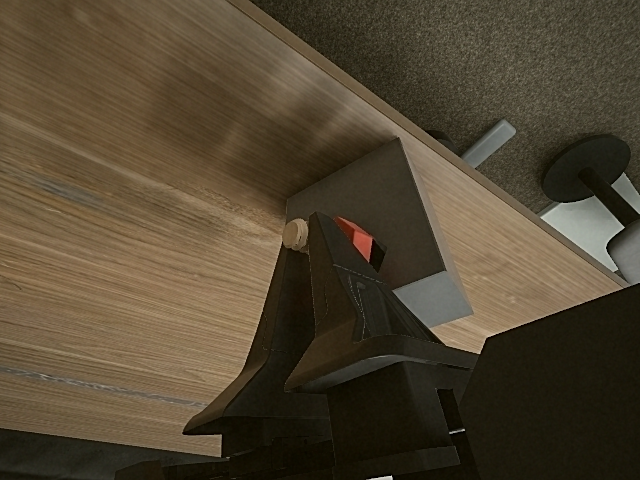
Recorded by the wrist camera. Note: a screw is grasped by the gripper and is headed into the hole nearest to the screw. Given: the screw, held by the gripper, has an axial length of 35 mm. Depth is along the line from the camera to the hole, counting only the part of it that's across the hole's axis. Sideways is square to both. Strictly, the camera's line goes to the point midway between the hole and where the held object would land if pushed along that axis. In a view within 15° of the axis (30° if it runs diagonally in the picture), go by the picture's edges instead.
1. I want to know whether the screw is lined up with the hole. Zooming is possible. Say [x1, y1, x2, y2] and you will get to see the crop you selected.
[240, 150, 420, 330]
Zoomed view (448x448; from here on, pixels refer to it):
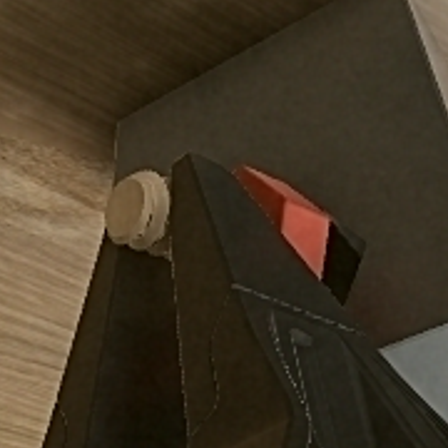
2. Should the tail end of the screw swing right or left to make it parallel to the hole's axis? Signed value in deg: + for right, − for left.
19
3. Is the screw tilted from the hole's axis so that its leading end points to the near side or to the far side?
far side
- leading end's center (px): (274, 256)
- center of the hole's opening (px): (291, 275)
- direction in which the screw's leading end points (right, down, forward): [0.71, 0.25, 0.66]
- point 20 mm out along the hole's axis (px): (234, 212)
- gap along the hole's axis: 6.4 mm
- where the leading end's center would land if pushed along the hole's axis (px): (291, 275)
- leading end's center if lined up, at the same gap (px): (274, 256)
